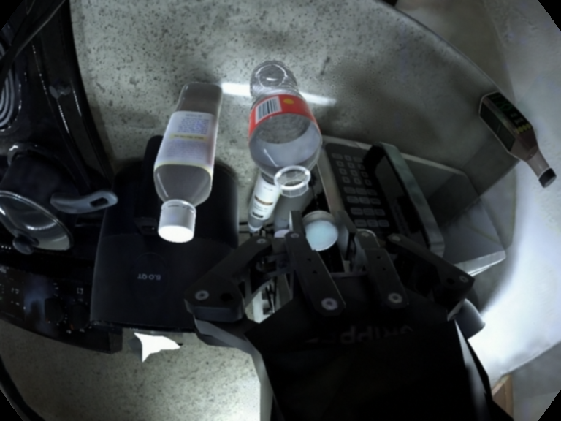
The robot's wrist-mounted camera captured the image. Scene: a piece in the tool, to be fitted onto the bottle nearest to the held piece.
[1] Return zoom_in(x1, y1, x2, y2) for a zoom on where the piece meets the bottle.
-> zoom_in(250, 150, 350, 250)
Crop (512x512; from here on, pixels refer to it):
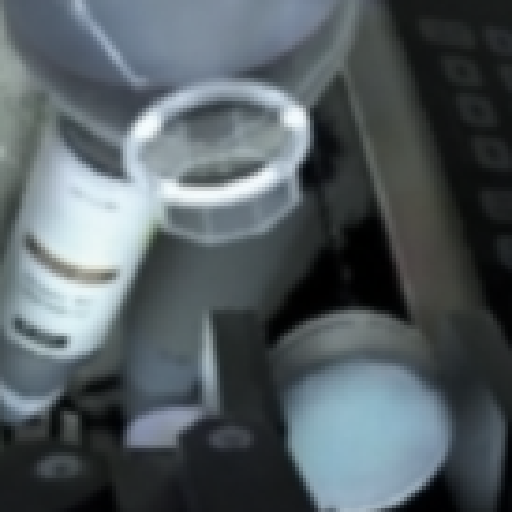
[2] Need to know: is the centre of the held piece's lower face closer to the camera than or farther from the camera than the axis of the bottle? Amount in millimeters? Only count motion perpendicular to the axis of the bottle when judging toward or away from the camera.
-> 14.4 mm farther
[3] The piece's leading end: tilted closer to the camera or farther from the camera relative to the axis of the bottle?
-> Farther
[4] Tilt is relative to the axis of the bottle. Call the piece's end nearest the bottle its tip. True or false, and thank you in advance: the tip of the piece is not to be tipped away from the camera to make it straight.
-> True
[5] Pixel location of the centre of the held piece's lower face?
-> [345, 396]
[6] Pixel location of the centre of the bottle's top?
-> [227, 199]
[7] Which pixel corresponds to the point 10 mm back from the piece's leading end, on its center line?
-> [357, 433]
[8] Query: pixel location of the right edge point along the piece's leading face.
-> [440, 374]
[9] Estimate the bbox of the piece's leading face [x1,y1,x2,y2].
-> [249, 309, 439, 476]
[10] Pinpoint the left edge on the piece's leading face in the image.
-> [250, 418]
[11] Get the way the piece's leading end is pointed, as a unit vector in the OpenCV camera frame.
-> [-0.03, -0.44, 0.90]
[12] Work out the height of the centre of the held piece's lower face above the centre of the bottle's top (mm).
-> 28.5
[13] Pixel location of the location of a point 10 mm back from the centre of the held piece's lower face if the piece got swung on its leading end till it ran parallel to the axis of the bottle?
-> [359, 458]
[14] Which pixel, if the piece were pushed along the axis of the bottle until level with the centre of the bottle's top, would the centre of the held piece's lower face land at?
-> [309, 237]
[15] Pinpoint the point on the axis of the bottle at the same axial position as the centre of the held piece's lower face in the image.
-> [260, 366]
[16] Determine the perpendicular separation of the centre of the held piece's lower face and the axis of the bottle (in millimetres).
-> 18.0
